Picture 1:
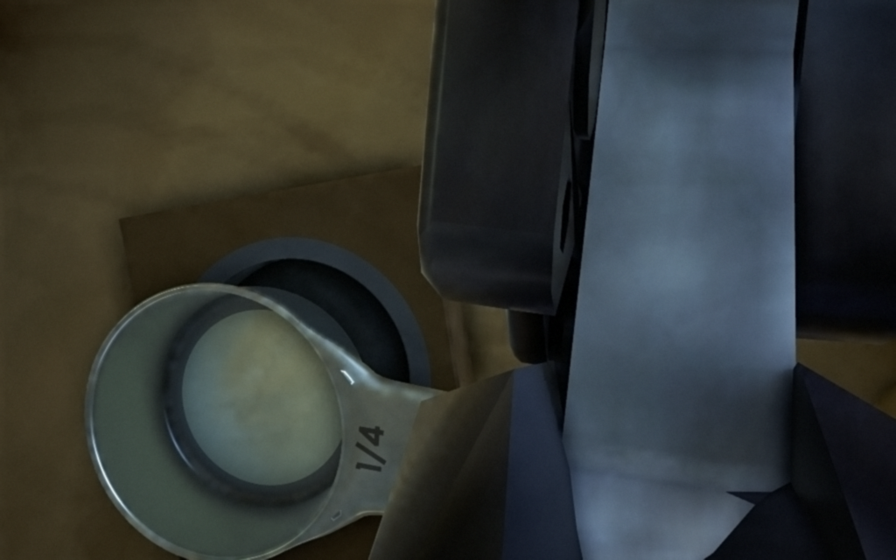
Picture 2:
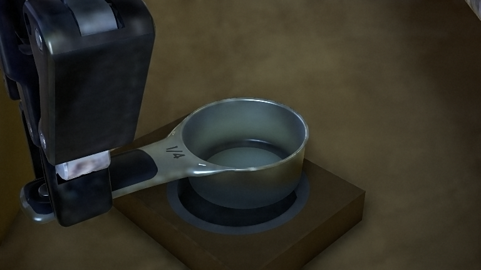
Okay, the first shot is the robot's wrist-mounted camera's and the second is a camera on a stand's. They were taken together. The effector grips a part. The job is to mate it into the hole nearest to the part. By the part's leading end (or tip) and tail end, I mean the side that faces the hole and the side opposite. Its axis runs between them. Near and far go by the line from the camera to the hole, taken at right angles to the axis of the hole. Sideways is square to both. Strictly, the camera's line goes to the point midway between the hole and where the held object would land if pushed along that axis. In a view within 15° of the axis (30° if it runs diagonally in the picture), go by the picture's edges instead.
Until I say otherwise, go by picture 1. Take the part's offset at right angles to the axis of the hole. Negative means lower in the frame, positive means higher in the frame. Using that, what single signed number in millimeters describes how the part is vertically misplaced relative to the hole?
-1 mm

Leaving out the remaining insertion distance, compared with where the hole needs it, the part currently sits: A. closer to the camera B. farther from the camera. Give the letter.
B
